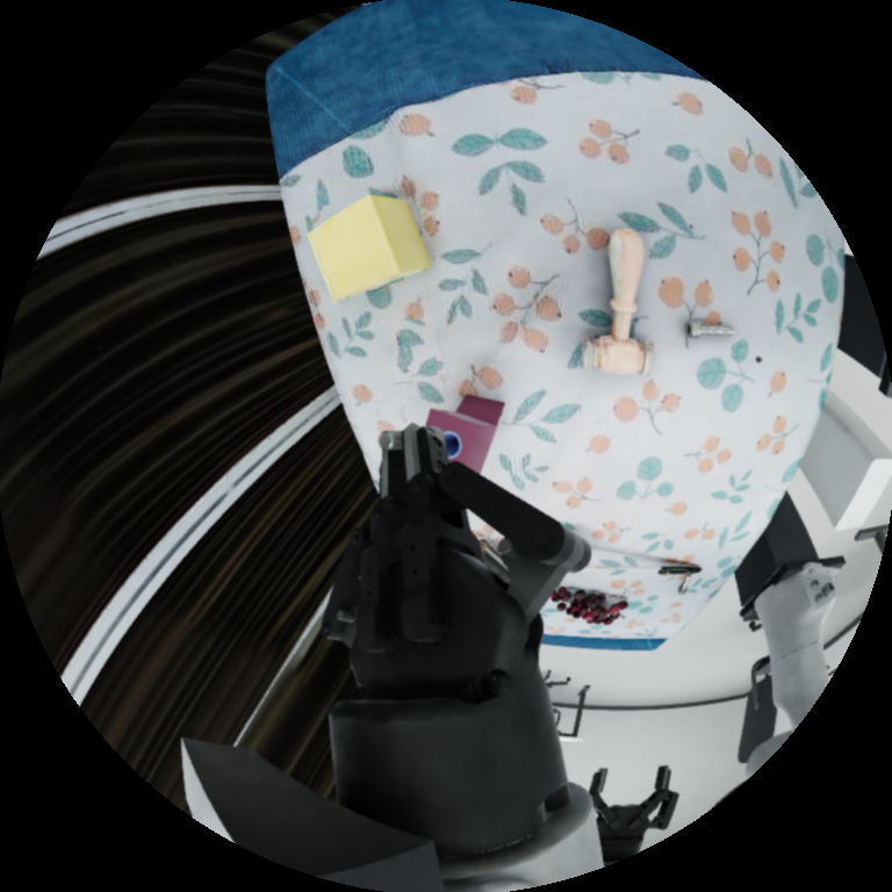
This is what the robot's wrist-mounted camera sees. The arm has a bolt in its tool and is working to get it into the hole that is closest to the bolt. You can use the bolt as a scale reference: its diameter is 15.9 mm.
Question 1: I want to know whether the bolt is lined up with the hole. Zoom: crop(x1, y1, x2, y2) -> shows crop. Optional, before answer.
crop(380, 340, 550, 510)
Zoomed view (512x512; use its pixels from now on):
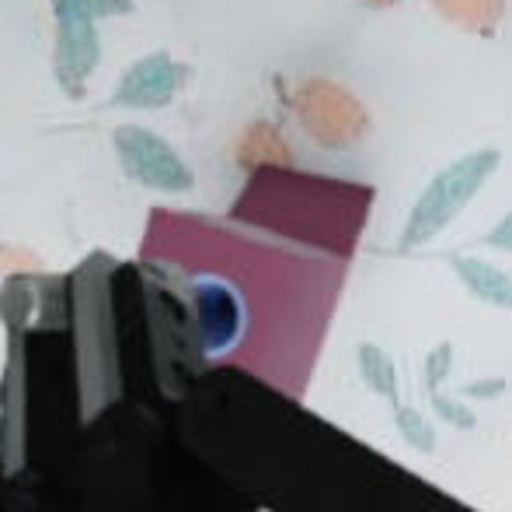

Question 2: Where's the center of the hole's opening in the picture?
[206, 316]

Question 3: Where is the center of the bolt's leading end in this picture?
[165, 298]

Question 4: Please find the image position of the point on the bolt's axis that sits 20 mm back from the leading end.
[112, 300]

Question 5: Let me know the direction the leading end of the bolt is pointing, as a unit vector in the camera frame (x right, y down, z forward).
[0.48, -0.03, 0.88]

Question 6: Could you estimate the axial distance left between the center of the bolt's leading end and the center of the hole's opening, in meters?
0.043 m

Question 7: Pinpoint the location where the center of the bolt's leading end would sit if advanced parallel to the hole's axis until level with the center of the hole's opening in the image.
[238, 293]

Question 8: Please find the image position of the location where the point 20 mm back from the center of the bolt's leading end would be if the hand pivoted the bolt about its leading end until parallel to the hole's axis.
[120, 301]

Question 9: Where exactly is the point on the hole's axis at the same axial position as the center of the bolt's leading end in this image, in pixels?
[129, 325]

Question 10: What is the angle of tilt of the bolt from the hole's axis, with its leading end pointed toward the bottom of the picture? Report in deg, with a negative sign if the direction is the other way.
+1.4

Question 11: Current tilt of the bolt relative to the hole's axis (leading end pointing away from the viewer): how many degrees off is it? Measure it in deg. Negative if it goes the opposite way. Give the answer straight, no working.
-5.0

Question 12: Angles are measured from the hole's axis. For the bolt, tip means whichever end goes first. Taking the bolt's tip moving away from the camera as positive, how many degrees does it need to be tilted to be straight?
5.0°

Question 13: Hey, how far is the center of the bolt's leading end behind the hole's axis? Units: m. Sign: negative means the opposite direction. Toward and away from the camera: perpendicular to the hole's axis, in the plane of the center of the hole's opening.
-0.009

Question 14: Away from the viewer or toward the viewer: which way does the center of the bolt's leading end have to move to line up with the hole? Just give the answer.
Away
